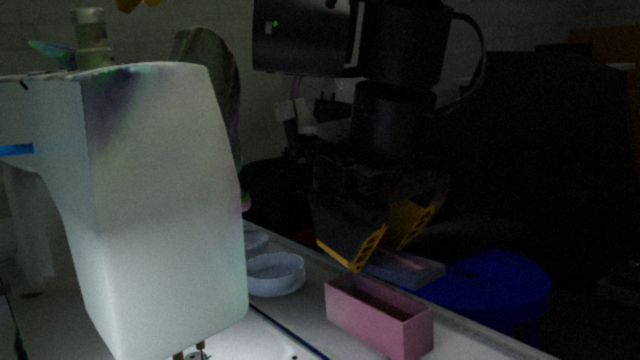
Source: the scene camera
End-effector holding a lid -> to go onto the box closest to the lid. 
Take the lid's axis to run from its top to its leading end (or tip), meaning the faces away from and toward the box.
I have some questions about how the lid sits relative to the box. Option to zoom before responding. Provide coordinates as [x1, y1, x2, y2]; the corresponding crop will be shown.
[260, 150, 470, 360]
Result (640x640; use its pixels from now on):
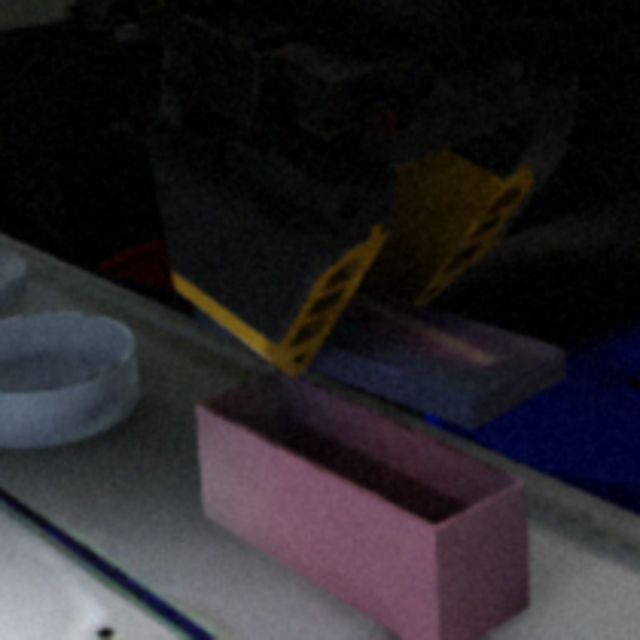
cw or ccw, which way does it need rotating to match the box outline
cw
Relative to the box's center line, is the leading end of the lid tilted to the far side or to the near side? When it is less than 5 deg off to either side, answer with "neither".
neither
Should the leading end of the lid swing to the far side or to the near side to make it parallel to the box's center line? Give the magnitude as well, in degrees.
1 deg to the far side
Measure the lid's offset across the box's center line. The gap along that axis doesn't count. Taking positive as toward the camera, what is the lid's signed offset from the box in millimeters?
-3 mm
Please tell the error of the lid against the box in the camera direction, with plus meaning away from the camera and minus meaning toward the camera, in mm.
+3 mm
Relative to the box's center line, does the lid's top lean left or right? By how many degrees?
1 deg left
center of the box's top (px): (349, 440)
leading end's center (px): (369, 350)
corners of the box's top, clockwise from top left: (192, 403), (282, 366), (531, 481), (435, 532)
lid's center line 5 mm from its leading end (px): (368, 332)
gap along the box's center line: 2.4 cm
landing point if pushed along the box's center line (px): (373, 434)
